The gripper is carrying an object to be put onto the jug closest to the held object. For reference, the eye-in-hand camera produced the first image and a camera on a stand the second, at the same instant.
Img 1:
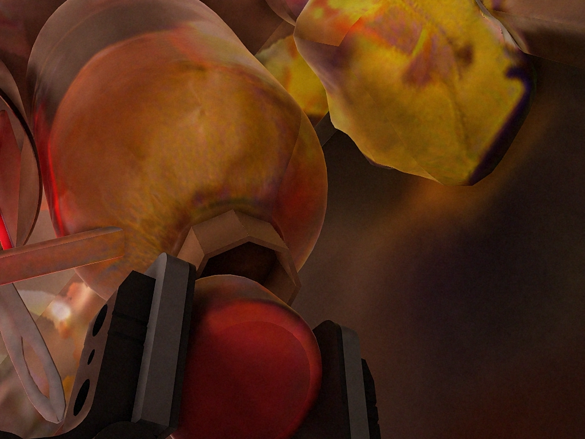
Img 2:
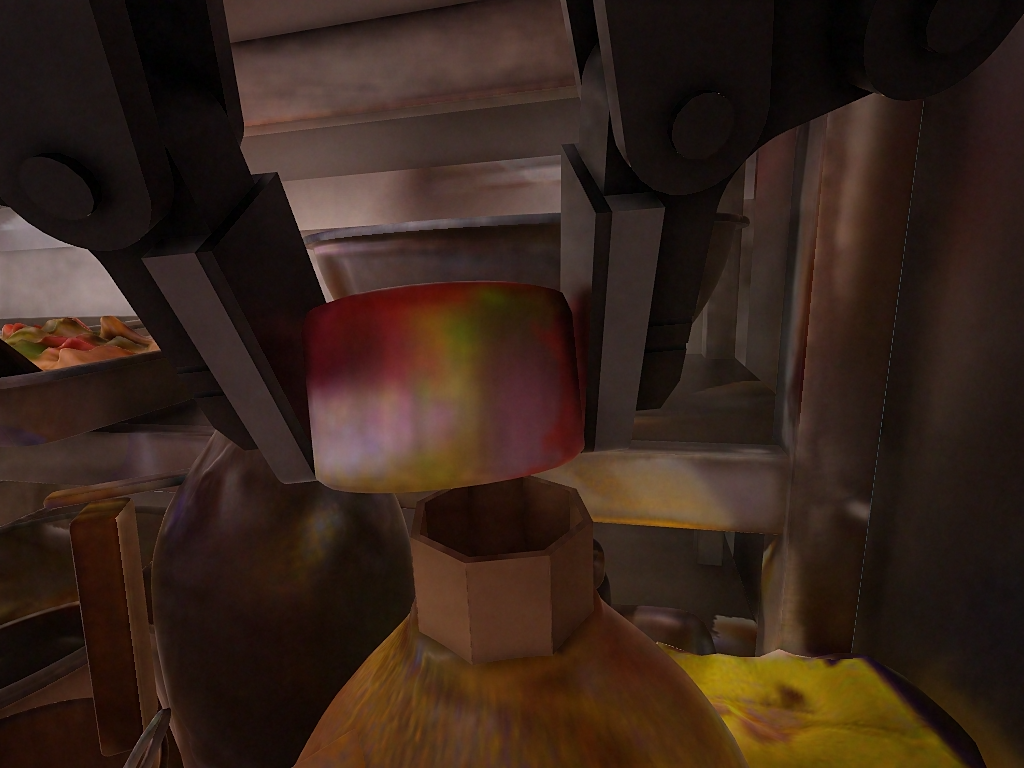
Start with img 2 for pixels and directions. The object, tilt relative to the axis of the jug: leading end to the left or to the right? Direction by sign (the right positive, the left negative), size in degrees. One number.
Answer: 1

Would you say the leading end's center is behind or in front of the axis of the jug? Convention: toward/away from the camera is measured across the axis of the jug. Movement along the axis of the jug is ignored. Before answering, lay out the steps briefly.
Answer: Img 2: leading end at (454, 464), jug at (500, 510)
Img 1: leading end at (216, 347), jug at (245, 290)
Let g be the gap along the axis, d the offset away from img 2's camera, and s the offset to the right in img 2
s ≈ -6.3 mm
In img 2 it looks 6.5 mm out along the axis: 0.89 g + 0.46 d + 0.02 s = 6.5
In img 1 it looks 8.5 mm out along the axis: 0.55 g - 0.53 d + 0.65 s = 8.5
Solving: g = 12.8 mm, d = -10.4 mm
Final answer: in front

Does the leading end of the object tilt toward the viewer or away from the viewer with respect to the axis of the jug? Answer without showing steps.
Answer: toward
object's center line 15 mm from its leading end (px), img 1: (237, 373)
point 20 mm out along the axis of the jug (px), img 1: (268, 334)
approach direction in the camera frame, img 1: [-0.32, -0.39, 0.86]
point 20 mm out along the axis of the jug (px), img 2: (493, 392)
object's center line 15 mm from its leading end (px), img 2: (445, 355)
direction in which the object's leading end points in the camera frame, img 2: [0.09, 1.00, 0.01]
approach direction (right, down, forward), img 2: [0.05, 0.97, 0.23]
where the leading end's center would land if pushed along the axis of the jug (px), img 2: (461, 548)
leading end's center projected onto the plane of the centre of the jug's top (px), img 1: (205, 318)
